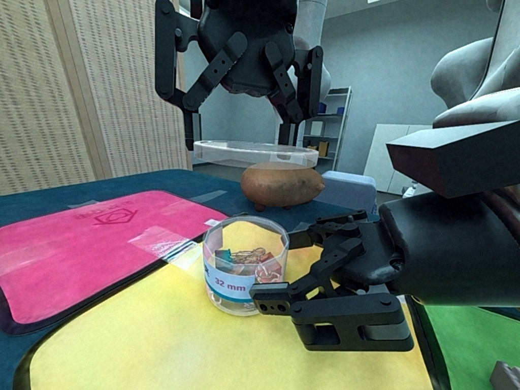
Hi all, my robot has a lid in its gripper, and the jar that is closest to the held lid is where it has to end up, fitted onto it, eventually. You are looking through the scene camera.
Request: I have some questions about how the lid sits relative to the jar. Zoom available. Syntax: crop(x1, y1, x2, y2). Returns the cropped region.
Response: crop(130, 90, 380, 340)
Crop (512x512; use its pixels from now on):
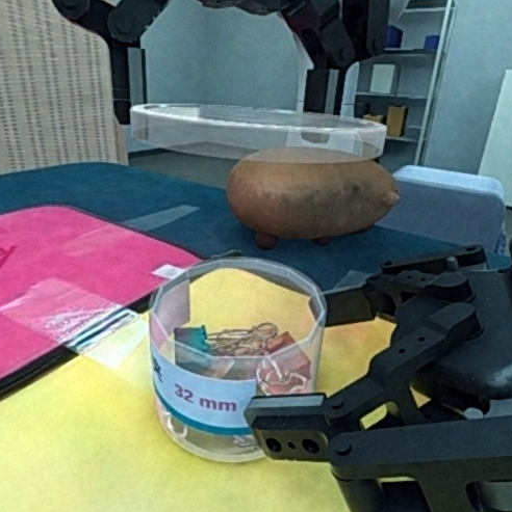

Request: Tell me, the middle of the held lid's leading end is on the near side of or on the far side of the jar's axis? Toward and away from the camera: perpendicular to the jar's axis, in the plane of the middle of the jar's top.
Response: near side

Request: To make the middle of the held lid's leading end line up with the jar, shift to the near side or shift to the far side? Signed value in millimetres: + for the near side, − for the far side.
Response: -14.8

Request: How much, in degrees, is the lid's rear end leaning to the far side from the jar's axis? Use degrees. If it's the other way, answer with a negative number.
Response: 1

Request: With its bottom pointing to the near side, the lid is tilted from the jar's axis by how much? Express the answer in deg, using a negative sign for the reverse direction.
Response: 1

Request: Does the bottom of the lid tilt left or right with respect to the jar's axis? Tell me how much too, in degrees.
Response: 1° left

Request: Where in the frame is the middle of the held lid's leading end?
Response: [258, 138]

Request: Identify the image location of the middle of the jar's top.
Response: [239, 298]

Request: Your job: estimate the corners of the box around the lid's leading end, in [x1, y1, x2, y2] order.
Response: [131, 124, 381, 162]

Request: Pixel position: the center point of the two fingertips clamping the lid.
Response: [234, 150]

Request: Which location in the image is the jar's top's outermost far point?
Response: [242, 259]

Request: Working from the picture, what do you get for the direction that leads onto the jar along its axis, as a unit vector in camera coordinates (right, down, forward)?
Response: [-0.06, 0.94, 0.35]

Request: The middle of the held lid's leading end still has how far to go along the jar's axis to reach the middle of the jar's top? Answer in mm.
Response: 88.8 mm

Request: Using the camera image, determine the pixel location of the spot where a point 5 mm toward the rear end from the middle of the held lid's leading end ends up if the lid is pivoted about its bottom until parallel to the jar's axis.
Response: [259, 125]

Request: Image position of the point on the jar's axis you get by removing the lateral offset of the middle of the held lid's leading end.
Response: [245, 132]

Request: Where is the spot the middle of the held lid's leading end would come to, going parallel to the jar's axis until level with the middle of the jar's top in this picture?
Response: [250, 315]

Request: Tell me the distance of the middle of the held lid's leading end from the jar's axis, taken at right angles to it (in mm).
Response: 16.0
